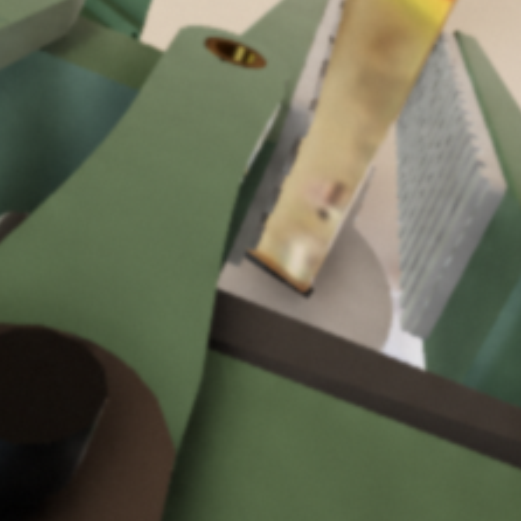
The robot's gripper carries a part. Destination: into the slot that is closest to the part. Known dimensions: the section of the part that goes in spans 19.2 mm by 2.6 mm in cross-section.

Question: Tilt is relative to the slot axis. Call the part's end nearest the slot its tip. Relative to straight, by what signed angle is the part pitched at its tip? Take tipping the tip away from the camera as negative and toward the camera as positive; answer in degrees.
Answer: +6°

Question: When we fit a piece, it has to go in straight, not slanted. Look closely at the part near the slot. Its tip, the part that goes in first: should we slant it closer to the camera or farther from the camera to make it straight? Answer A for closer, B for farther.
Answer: B

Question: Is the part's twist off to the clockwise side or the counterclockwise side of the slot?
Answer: clockwise

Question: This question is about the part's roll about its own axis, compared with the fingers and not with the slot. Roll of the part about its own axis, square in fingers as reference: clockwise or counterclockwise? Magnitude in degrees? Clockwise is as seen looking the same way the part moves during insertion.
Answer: 26 deg clockwise

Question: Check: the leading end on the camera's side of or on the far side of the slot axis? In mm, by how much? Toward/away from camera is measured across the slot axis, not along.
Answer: 0.0 mm

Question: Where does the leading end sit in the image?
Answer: [273, 267]

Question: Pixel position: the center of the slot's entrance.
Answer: [273, 270]

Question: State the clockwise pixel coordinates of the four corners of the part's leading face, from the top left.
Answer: [240, 244], [246, 240], [308, 291], [302, 296]

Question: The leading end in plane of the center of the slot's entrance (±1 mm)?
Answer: Yes

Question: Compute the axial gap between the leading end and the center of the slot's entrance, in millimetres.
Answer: 0.7

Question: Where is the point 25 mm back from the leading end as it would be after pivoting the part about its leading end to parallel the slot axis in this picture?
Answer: [312, 189]

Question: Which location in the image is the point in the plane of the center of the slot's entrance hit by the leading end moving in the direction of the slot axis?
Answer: [272, 269]
